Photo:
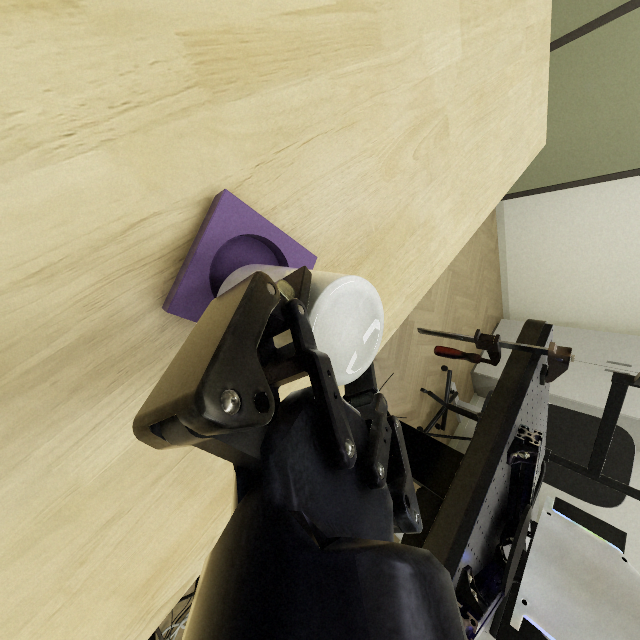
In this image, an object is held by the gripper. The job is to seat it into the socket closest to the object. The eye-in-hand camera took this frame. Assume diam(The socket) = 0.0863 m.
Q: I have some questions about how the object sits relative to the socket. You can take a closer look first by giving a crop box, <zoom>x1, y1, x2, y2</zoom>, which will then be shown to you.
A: <zoom>160, 200, 400, 440</zoom>
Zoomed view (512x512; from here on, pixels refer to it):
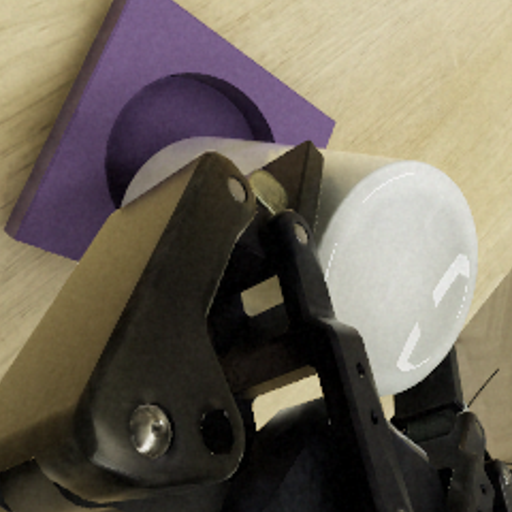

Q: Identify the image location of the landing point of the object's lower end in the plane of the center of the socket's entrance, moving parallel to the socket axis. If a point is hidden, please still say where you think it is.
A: x=202, y=226

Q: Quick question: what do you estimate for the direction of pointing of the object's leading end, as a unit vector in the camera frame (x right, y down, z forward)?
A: [-0.64, -0.16, 0.75]

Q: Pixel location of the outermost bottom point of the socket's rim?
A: x=186, y=258

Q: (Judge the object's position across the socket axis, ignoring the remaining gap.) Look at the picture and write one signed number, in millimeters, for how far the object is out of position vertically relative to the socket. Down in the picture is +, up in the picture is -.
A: +27 mm

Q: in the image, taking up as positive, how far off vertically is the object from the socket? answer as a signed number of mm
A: -27 mm

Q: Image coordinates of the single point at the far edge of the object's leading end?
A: x=284, y=239

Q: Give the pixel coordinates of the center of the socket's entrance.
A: x=201, y=168

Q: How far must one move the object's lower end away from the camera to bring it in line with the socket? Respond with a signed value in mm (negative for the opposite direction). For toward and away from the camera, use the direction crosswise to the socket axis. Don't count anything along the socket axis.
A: -6

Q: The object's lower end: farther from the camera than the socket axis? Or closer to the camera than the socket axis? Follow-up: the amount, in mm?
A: 6 mm farther

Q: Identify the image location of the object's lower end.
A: x=209, y=228

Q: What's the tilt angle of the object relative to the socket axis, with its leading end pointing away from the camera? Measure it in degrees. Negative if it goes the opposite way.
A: -0.4
